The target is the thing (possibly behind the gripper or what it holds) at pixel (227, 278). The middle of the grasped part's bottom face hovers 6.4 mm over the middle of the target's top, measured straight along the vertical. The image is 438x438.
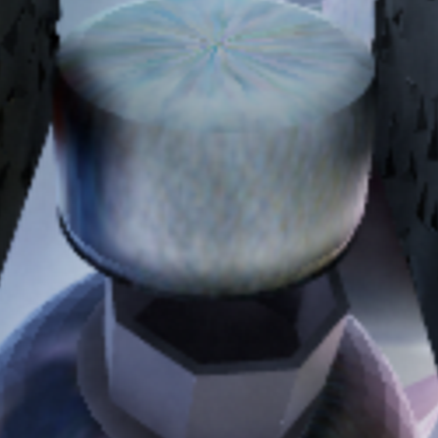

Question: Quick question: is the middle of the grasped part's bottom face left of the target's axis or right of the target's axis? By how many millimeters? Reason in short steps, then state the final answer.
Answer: Bottom at (209, 203), target at (227, 278)
Gap along the axis ≈ 6.4 mm
Pushed straight on, it lands at (203, 244)
Its miss has a component of 29.3 px left
Scale that way ≈ 9.29 px/mm
Offset = 29.3 / 9.29 = 3.2 mm
So: 3.2 mm left
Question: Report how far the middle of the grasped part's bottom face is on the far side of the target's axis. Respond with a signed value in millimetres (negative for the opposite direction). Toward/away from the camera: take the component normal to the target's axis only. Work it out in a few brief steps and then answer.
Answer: Bottom at (209, 203), target at (227, 278)
Gap along the axis ≈ 6.4 mm
Pushed straight on, it lands at (203, 244)
Its miss has a component of 30.0 px farther from the camera
Scale that way ≈ 6.75 px/mm
Offset = 30.0 / 6.75 = 4.4 mm
So: 4.4
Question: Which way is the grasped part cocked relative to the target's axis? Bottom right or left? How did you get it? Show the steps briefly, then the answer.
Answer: Bottom at (209, 203)
10 mm back along its center line: (212, 120)
If it were straight, that would be at (220, 130)
The difference has a component of 9.9 px left
At about 10.11 px/mm, that's 9.9 / 10.11 = 1.0 mm
Its top leans asin(1.0 / 10) = 6° that way, so its bottom points right
So: Right
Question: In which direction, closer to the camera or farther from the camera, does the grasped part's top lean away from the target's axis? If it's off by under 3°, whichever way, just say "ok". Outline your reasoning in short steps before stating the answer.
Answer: Bottom at (209, 203)
10 mm back along its center line: (212, 120)
If it were straight, that would be at (220, 130)
The difference has a component of 9.3 px farther from the camera
At about 6.34 px/mm, that's 9.3 / 6.34 = 1.5 mm
Its top leans asin(1.5 / 10) = 9° that way, so its bottom points closer to the camera
So: Farther
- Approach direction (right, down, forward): [-0.11, 0.83, 0.54]
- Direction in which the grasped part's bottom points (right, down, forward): [-0.03, 0.91, 0.40]
